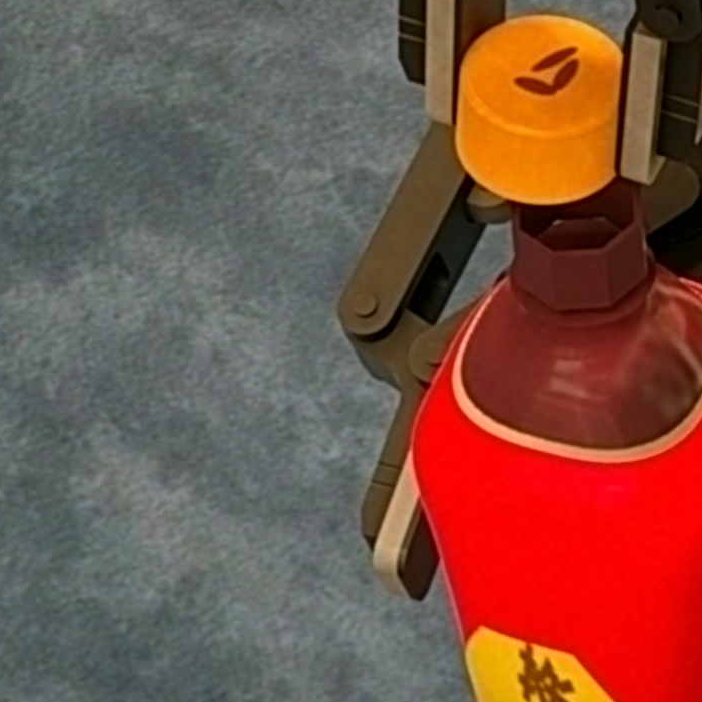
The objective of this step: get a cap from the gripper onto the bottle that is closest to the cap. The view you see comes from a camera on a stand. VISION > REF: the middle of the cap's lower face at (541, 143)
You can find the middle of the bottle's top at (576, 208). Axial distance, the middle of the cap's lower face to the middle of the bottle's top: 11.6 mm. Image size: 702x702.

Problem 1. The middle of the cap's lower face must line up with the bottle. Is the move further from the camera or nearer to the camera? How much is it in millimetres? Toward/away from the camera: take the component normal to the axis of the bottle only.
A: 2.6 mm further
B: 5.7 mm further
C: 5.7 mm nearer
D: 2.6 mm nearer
C

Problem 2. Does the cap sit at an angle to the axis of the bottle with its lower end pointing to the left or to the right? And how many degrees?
7° left
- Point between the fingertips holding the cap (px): (558, 93)
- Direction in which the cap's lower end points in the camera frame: [-0.03, 0.70, 0.71]
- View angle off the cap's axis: 44°
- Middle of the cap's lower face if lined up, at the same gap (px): (571, 163)
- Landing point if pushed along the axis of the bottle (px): (545, 188)
